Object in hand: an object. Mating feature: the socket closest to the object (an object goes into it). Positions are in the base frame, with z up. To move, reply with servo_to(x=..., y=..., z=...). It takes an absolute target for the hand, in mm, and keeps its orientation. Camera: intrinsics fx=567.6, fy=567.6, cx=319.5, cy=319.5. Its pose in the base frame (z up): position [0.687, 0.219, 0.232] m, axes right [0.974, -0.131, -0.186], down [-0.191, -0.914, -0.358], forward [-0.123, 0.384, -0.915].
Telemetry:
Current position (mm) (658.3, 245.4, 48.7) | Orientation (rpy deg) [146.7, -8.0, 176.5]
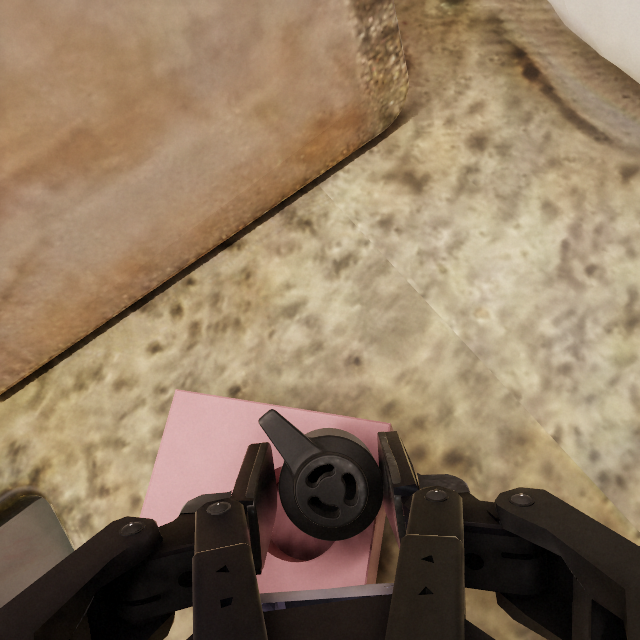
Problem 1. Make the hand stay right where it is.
servo_to(x=658.3, y=245.4, z=48.7)
